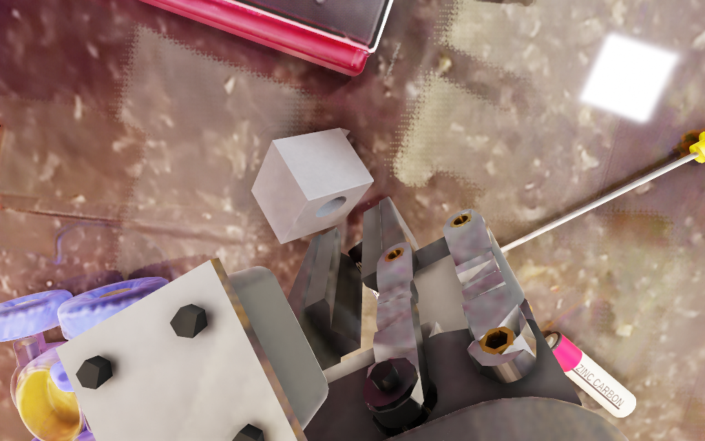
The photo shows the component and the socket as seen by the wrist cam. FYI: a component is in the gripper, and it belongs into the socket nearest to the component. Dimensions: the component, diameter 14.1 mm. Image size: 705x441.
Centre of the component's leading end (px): [359, 240]
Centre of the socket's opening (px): [331, 206]
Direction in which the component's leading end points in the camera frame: [-0.53, -0.83, 0.15]
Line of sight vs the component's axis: 84.1°
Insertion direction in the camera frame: [-0.51, -0.82, 0.28]
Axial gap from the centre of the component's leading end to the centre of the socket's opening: 18.0 mm
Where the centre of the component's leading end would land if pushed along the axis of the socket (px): [338, 205]
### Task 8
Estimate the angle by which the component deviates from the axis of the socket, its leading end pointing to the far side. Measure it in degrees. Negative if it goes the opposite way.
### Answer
-7.5
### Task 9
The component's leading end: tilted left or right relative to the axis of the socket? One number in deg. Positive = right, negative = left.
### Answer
-1.0
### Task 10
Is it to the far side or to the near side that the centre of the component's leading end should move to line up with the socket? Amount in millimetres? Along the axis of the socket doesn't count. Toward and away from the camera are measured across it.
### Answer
Near side, 3.7 mm
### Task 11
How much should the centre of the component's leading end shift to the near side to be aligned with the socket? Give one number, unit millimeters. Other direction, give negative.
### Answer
3.7
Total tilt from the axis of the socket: 7.5°
